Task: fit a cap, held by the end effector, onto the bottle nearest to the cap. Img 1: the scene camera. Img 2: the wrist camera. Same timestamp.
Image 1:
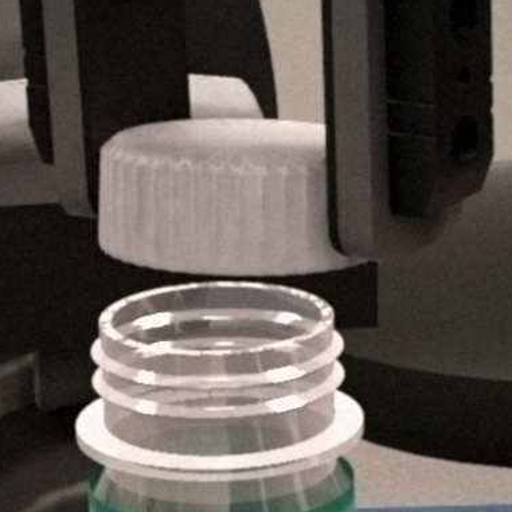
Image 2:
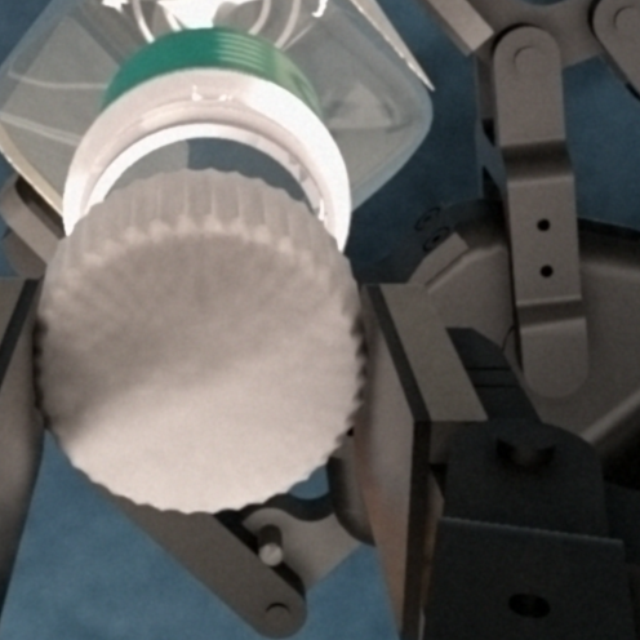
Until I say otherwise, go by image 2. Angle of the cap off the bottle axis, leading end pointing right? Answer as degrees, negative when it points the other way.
-1
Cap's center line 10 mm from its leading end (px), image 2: [199, 357]

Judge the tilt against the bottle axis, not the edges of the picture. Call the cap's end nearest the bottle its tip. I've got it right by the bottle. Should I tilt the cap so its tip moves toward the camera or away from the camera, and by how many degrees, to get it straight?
Tip away from the camera, 6°

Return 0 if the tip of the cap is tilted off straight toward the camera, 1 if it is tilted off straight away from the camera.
0
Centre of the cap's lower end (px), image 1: [241, 247]
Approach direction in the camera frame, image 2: [0.00, -0.22, 0.98]
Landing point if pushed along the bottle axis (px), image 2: [200, 287]
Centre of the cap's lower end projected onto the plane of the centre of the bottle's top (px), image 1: [243, 306]
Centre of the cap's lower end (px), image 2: [199, 312]
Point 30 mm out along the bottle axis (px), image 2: [200, 346]
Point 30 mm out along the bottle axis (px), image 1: [208, 91]
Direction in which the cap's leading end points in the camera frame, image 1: [-0.02, 0.96, 0.26]
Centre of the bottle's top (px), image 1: [216, 317]
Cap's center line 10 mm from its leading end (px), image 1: [242, 170]

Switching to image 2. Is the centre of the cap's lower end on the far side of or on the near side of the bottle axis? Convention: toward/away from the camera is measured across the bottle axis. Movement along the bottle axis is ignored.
Far side
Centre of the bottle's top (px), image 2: [205, 245]

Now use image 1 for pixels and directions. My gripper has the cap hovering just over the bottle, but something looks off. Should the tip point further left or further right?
Further right.

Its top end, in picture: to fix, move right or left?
left

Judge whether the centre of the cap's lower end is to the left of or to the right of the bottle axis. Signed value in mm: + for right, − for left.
3.5

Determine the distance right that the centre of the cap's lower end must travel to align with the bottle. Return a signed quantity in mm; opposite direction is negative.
-3.5
